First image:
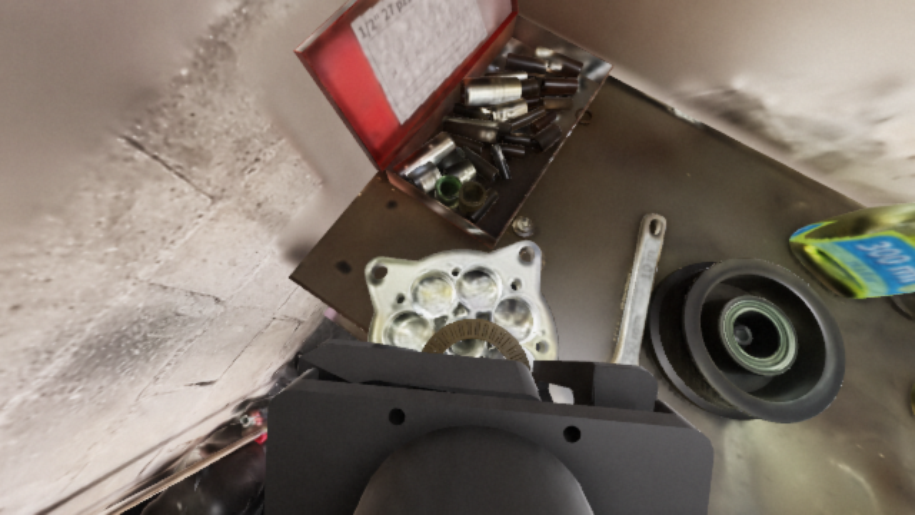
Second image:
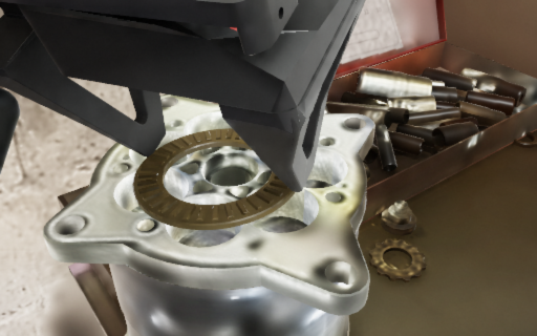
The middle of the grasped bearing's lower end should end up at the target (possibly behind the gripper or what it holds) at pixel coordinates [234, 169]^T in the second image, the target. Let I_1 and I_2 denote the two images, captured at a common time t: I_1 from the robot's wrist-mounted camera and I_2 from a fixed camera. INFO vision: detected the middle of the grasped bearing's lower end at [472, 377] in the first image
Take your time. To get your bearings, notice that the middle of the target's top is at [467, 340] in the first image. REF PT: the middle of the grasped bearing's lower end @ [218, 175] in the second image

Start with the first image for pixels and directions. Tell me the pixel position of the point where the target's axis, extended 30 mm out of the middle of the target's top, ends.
[470, 339]
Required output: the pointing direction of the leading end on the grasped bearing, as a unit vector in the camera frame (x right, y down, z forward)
[0.04, 0.27, 0.96]
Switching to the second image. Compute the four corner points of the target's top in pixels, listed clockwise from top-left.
[156, 91], [385, 116], [365, 299], [28, 240]
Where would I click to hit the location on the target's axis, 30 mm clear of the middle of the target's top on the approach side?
[232, 109]
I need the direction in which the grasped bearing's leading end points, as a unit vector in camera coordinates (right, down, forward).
[0.06, 0.83, 0.56]
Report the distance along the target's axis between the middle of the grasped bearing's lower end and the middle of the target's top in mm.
11.6 mm
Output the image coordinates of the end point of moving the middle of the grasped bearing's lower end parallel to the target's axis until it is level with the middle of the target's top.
[219, 198]
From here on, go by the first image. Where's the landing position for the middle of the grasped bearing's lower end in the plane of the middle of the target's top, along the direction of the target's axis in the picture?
[471, 375]
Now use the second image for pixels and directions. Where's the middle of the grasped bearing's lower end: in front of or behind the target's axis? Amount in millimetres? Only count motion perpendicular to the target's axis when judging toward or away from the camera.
19.5 mm in front
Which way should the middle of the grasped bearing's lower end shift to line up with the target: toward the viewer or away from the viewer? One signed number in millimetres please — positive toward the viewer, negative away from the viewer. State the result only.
-19.5
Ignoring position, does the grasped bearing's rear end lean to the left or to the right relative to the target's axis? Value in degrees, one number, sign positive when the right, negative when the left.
-3
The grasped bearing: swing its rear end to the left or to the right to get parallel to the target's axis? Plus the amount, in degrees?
3° right
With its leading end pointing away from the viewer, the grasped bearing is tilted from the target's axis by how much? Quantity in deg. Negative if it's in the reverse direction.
-2
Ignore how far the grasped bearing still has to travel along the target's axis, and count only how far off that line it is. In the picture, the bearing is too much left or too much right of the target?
Too much left
